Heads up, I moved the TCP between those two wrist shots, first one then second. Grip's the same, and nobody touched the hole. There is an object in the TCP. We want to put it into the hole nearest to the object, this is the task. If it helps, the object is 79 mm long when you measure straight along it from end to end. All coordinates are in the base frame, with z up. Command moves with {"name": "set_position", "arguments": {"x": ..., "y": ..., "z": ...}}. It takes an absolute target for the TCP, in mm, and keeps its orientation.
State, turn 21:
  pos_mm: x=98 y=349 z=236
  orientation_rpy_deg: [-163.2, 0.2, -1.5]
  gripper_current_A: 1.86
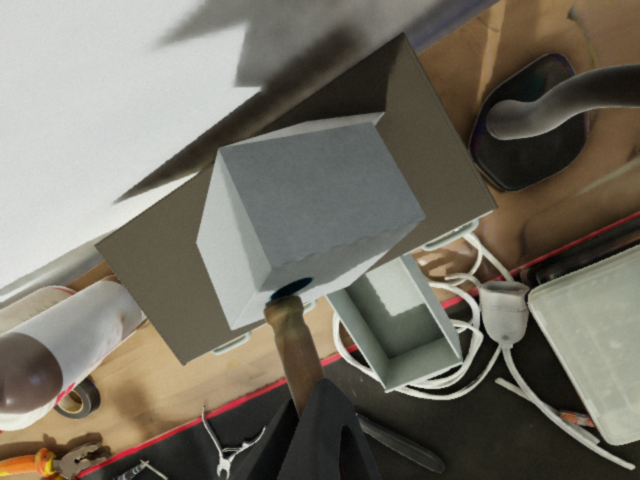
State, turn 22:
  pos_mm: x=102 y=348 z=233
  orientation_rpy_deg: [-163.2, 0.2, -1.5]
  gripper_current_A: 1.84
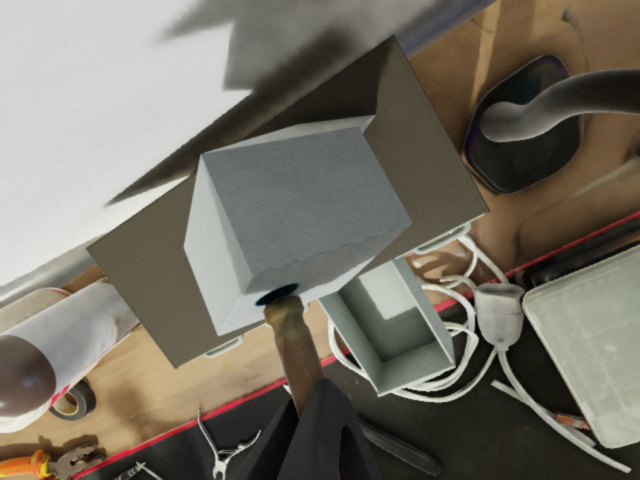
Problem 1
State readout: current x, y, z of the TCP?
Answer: x=102 y=348 z=233
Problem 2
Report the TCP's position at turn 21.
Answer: x=98 y=349 z=236
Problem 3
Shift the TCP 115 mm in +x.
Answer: {"name": "set_position", "arguments": {"x": 217, "y": 348, "z": 233}}
